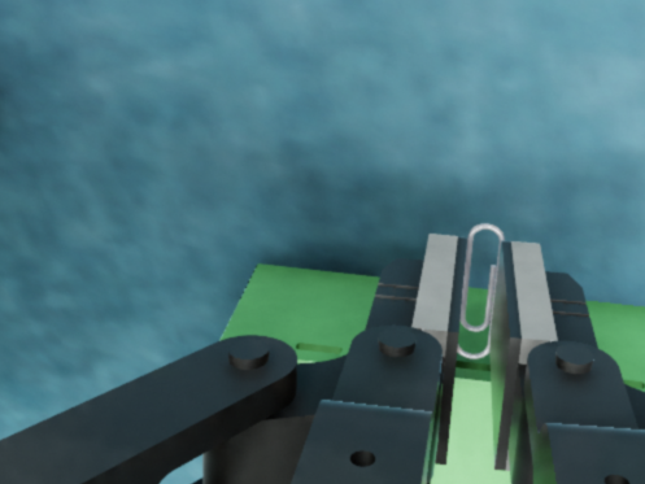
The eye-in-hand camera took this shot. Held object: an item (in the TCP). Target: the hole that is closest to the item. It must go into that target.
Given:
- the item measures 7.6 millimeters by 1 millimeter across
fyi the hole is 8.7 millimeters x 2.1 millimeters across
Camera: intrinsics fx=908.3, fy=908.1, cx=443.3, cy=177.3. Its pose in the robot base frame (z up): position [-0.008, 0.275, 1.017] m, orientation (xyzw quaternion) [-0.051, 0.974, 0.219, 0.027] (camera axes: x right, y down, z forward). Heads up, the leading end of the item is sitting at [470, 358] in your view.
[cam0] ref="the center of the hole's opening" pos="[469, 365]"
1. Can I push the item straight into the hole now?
Not yet. Roll the item 5° counterclockwise, as seen from its rear end. Then slide it straight in.
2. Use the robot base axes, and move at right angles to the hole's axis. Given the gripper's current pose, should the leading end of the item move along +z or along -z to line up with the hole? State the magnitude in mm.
0.2 mm +z
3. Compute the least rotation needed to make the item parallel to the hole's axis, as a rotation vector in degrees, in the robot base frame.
[0, 0, -1]
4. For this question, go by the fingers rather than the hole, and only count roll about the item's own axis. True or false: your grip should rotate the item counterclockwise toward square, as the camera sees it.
True
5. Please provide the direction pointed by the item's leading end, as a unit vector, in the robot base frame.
[-0.01, 1.00, -0.01]
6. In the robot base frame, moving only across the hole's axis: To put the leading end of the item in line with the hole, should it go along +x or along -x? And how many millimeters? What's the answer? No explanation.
0.0 mm
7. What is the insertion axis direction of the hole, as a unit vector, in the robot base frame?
[0.00, 1.00, 0.00]
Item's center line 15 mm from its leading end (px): [477, 291]
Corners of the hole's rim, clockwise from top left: [447, 359], [493, 364], [492, 371], [446, 366]
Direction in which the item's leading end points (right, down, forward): [-0.07, 0.90, 0.44]
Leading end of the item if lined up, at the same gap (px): [470, 359]
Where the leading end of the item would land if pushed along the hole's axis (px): [469, 364]
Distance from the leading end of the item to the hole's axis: 0.3 mm
